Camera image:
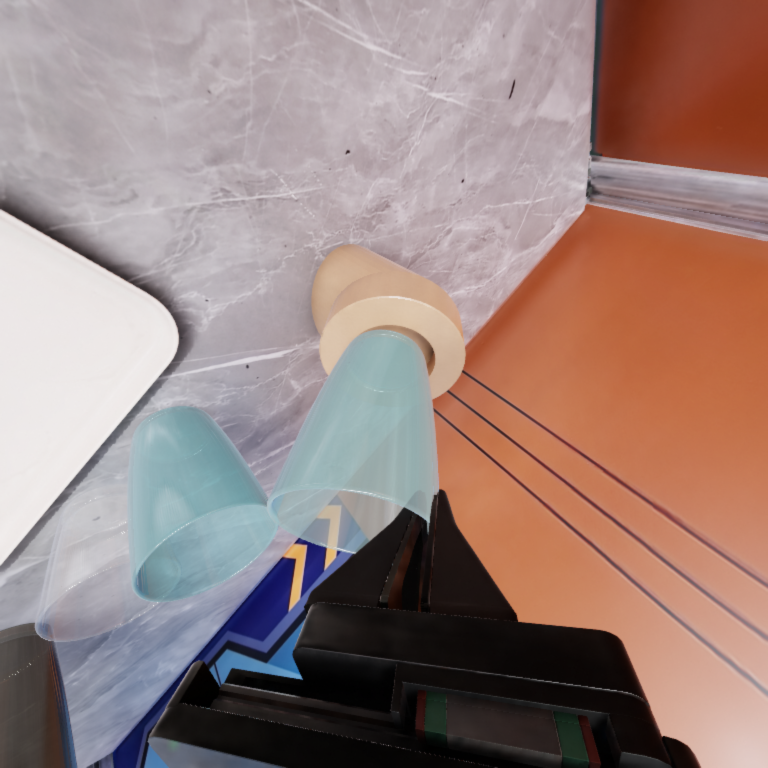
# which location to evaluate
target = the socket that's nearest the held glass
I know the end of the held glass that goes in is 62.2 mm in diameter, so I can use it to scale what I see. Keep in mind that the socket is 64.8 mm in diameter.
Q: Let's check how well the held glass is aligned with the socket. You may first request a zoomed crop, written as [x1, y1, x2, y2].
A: [210, 180, 540, 510]
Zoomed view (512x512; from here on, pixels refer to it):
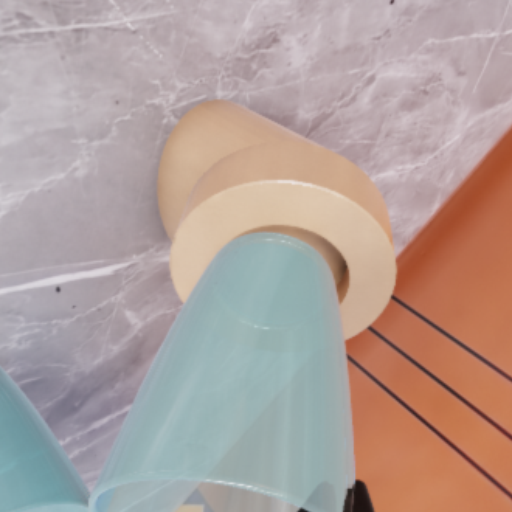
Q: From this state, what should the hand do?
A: Tilt the held glass's tail end 3° to the right, pivoting on its leading end. Move the held glass 4 mm to the right and 8 mm away from the viewer. Then push it straight in.
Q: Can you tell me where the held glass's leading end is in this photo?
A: [271, 281]
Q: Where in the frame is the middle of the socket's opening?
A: [281, 281]
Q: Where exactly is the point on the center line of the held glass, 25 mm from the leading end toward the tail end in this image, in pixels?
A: [263, 321]
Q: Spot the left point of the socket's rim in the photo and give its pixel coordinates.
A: [213, 273]
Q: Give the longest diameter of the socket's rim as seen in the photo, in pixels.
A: 136 px
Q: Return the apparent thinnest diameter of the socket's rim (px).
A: 101 px
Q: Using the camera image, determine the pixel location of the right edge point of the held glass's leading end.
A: [333, 290]
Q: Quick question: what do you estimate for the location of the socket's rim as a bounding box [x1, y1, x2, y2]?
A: [214, 224, 349, 327]
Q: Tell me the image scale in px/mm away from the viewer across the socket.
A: 1.6
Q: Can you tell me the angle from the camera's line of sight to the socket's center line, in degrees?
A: 42°
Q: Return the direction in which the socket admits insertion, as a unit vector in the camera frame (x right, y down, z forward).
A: [0.08, -0.72, 0.69]
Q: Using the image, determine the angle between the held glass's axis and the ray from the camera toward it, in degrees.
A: 43°
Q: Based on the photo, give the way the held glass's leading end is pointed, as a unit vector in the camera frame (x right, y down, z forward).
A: [0.14, -0.72, 0.68]
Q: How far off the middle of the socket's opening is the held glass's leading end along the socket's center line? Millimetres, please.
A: 9 mm
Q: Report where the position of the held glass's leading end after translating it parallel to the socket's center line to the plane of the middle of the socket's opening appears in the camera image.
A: [273, 268]
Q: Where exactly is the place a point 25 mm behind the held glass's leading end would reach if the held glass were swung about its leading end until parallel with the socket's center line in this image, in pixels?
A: [267, 321]
